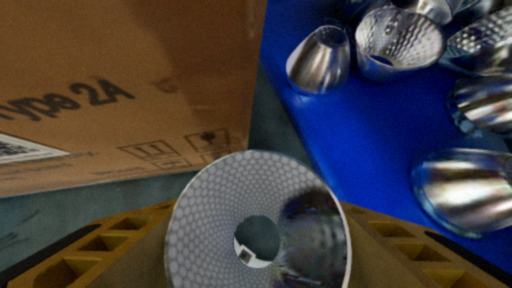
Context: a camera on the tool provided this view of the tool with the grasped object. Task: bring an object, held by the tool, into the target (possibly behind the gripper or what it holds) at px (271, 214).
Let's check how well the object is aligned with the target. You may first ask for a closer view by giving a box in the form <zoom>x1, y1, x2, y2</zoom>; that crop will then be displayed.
<zoom>130, 98, 320, 288</zoom>
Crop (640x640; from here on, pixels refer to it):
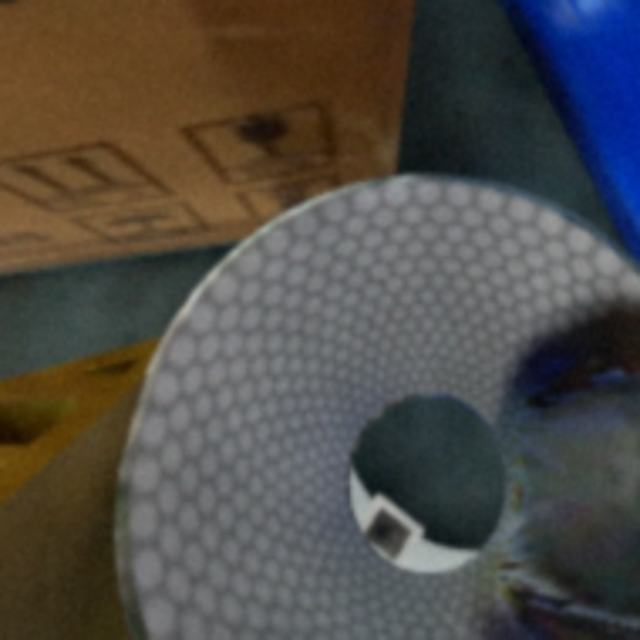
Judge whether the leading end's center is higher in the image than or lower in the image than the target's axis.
lower
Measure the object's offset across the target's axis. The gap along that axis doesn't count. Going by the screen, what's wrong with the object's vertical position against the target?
It's low
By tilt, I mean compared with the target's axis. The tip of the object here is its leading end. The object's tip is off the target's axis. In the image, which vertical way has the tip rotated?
Down
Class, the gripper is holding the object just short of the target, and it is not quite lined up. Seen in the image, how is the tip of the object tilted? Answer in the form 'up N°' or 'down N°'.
down 13°
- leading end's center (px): (428, 478)
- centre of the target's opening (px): (475, 392)
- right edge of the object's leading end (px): (517, 476)
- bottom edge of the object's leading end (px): (428, 587)
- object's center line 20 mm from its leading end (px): (428, 459)
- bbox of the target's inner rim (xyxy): [330, 251, 616, 560]
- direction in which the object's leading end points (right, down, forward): [0.00, 0.58, 0.82]
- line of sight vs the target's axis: 7°
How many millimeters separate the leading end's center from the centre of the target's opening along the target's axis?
Unclear when looking along the axis: about 24 to 42 mm. A look from the side would help.
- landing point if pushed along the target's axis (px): (419, 459)
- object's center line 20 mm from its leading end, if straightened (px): (435, 493)
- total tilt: 14°
